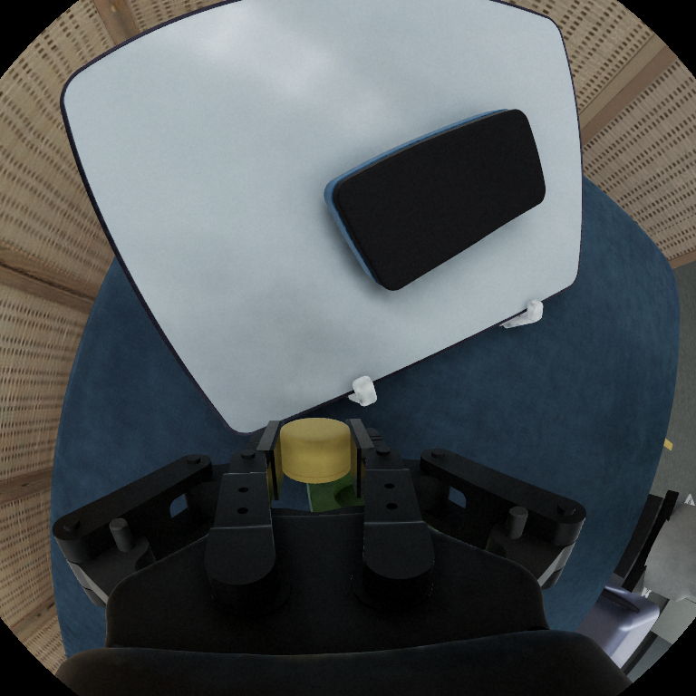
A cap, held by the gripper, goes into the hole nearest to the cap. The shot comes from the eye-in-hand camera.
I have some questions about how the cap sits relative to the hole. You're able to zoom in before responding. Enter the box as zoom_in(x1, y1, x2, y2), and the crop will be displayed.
zoom_in(180, 390, 430, 640)
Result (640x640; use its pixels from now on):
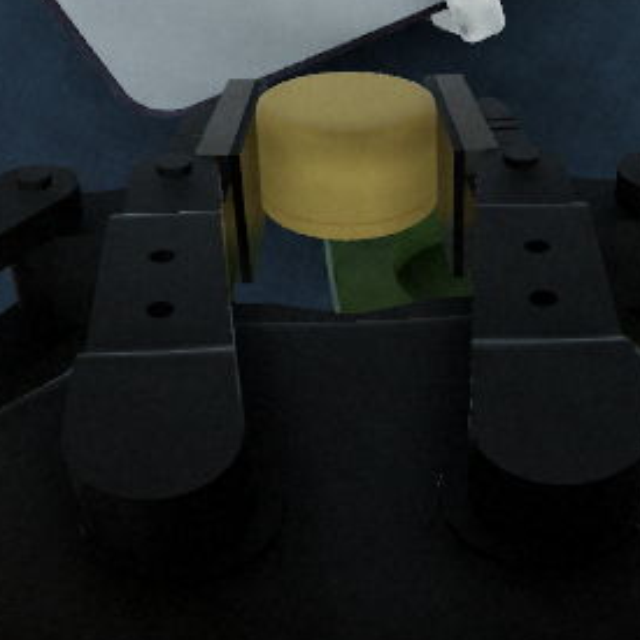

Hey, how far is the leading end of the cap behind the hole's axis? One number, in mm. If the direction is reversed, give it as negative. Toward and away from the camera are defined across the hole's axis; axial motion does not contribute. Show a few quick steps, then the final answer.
Leading end at (349, 196), hole at (474, 257)
Gap along the axis ≈ 25.0 mm
Pushed straight in, it lands at (355, 289)
Its miss has a component of 33.3 px toward the viewer
Scale that way ≈ 3.59 px/mm
Offset = 33.3 / 3.59 = 9.3 mm
=> -9.3

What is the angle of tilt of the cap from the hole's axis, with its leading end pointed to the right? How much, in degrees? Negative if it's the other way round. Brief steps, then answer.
Leading end at (349, 196)
10 mm back along its center line: (347, 145)
If it were straight, that would be at (346, 152)
The difference has a component of 0.8 px to the left
At about 5.92 px/mm, that's 0.8 / 5.92 = 0.1 mm
Its back end leans asin(0.1 / 10) = 1° that way, so its leading end points to the right
=> +1

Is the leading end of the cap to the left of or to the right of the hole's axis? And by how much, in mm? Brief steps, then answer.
Leading end at (349, 196), hole at (474, 257)
Gap along the axis ≈ 25.0 mm
Pushed straight in, it lands at (355, 289)
Its miss has a component of 119.7 px to the left
Scale that way ≈ 5.09 px/mm
Offset = 119.7 / 5.09 = 23.5 mm
=> 23.5 mm left

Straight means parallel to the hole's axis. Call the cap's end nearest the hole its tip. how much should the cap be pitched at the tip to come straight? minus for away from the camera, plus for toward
-14°
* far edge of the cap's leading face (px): (356, 159)
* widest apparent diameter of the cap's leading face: 177 px
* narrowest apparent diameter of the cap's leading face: 81 px
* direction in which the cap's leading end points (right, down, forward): [0.00, 0.99, 0.10]
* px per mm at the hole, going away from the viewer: 3.4
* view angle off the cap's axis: 62°
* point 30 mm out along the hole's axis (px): (482, 143)
